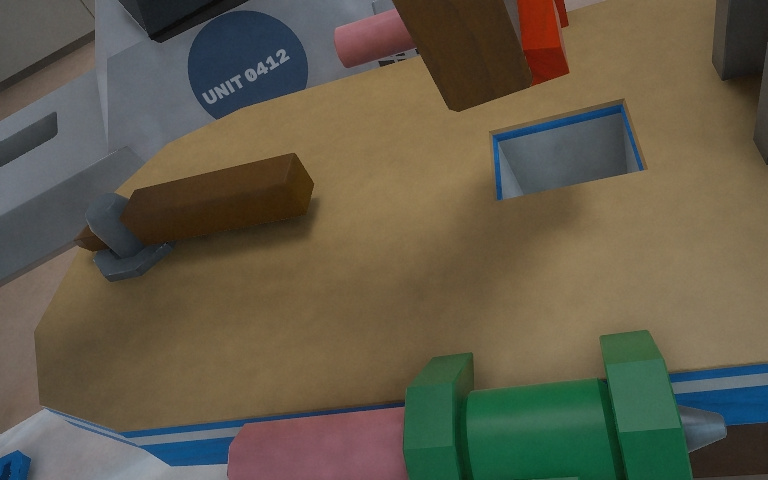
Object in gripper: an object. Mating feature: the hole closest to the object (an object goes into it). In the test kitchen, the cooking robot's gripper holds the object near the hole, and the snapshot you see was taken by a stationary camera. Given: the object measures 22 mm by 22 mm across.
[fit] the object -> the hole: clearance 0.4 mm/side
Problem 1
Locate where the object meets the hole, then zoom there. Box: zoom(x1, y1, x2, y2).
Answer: zoom(398, 0, 768, 370)
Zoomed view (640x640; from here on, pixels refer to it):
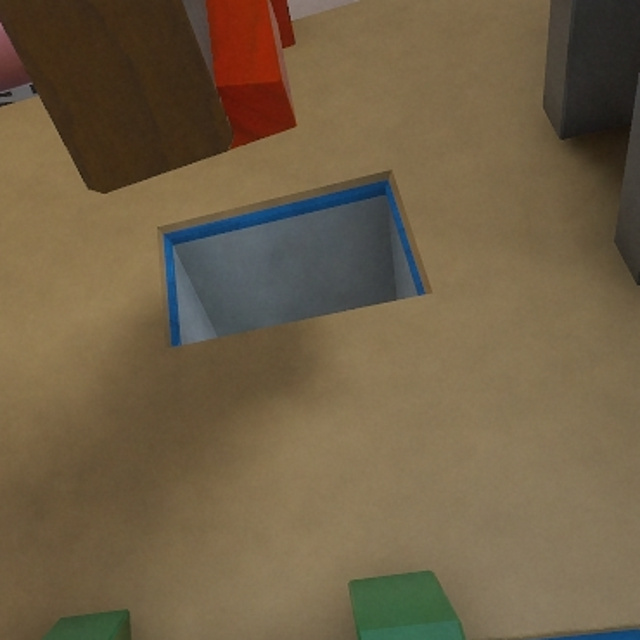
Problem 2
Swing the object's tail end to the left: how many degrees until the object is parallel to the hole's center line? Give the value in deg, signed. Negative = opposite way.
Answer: -7
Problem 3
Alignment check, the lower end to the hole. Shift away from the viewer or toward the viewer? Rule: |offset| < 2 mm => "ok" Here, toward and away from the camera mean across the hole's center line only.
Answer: away
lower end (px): x=189, y=109
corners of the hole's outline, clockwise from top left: x=158, y=228, x=390, y=171, x=429, y=292, x=167, y=346
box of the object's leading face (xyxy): [97, 20, 299, 202]
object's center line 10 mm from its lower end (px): x=158, y=34
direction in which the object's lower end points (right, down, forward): [0.46, 0.60, 0.66]
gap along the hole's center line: 29 mm
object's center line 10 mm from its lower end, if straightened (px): x=168, y=29
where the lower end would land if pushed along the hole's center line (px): x=235, y=294
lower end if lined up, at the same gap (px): x=242, y=68
